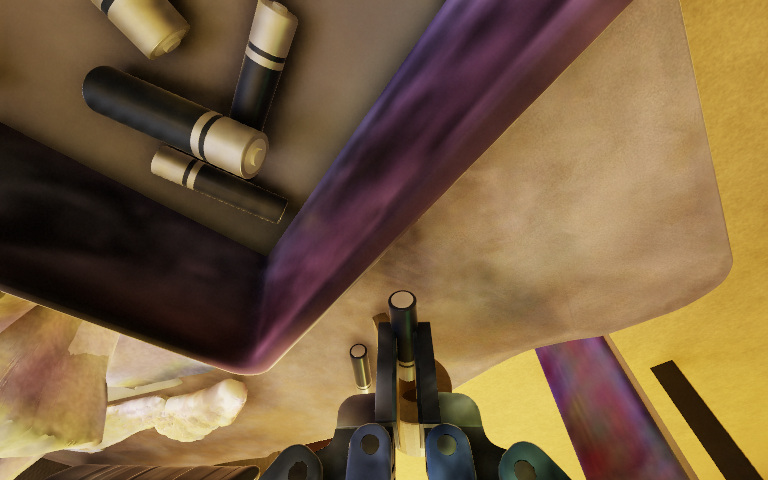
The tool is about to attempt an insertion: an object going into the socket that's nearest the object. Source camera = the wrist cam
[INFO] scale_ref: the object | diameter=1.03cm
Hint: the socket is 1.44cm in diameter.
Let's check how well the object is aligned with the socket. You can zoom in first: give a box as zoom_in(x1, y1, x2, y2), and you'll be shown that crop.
zoom_in(350, 310, 470, 430)
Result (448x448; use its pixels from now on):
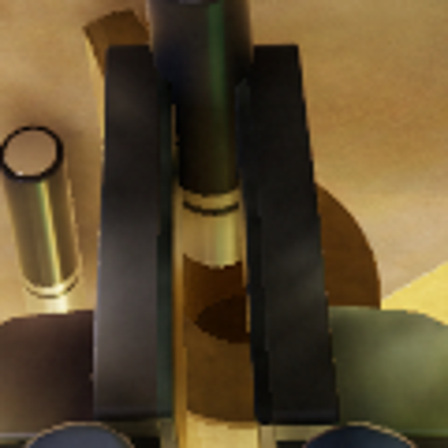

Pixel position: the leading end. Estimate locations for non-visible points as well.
(217, 231)

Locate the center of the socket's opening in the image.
(238, 279)

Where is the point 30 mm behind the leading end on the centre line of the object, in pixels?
(203, 60)

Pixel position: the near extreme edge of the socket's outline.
(244, 342)

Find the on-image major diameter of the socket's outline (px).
127 px

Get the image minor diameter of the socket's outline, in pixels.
119 px

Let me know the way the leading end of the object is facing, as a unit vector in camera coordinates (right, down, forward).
[0.09, 0.81, 0.59]

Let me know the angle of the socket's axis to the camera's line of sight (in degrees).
29 degrees

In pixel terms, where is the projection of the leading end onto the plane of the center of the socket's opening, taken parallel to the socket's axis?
(218, 249)

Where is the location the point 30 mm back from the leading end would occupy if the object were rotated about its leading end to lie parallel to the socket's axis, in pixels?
(203, 67)

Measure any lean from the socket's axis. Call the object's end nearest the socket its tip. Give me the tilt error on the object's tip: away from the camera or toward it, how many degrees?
Toward the camera, 2°

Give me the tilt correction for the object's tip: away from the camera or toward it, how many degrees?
Away from the camera, 2°

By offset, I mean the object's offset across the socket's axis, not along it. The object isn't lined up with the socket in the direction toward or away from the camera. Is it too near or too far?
Too far

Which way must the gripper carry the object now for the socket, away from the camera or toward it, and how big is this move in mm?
Toward the camera, 3.9 mm.
